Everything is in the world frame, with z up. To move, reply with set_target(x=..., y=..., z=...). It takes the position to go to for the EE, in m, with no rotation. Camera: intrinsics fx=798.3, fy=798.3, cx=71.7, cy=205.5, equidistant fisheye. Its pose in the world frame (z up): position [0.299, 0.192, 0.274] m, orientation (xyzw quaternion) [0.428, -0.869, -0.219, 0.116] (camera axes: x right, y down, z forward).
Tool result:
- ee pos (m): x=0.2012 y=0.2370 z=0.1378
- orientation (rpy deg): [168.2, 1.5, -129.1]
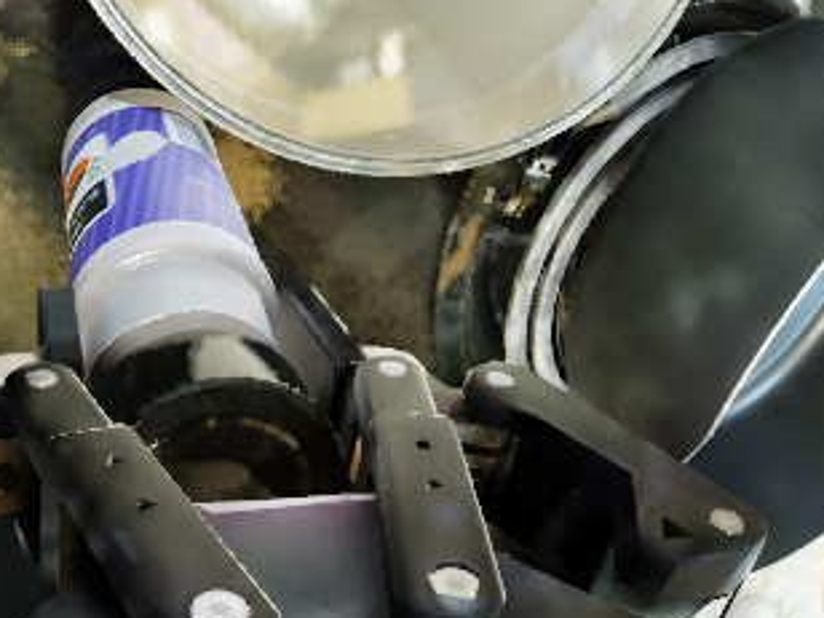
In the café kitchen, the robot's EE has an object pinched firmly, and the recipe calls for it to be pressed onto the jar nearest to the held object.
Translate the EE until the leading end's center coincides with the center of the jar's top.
set_target(x=0.2056, y=0.2354, z=0.1299)

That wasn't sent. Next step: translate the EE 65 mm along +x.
set_target(x=0.2662, y=0.2370, z=0.1378)
